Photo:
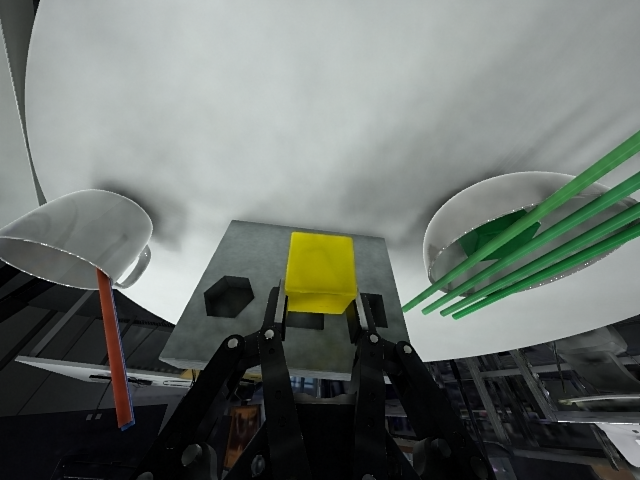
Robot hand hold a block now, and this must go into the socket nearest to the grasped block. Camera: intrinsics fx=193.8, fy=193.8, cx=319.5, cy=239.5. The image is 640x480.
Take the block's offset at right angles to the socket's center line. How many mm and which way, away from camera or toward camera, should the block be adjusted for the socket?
5 mm toward the camera.

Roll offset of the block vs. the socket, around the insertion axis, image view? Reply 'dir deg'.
ccw 2

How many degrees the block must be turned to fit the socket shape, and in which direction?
2° clockwise

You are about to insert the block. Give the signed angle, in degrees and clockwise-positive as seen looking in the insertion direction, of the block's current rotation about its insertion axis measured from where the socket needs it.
-2°

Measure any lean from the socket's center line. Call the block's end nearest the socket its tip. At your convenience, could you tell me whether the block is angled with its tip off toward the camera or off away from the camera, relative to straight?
Away

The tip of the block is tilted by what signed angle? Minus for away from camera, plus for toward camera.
-7°

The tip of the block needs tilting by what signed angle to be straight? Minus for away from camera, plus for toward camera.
+7°

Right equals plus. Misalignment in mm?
12 mm

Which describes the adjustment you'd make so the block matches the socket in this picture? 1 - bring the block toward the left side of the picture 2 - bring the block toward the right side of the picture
1
